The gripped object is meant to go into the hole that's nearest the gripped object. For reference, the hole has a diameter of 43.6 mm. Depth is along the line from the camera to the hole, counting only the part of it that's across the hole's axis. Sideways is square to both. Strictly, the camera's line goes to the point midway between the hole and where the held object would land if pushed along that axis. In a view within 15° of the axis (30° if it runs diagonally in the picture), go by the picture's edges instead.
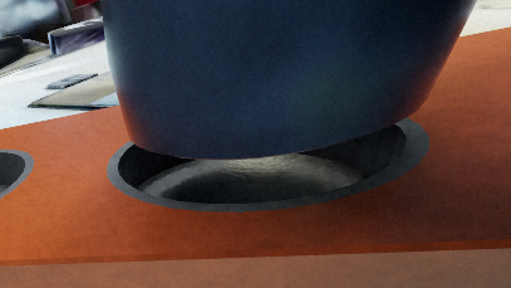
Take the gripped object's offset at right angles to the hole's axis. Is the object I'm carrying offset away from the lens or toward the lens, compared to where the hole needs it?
It's offset toward the lens.

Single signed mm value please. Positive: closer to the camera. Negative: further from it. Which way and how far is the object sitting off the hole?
1.8

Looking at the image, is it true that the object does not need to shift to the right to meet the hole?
Yes

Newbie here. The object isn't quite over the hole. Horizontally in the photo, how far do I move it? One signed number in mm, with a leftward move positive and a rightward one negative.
+1.5 mm
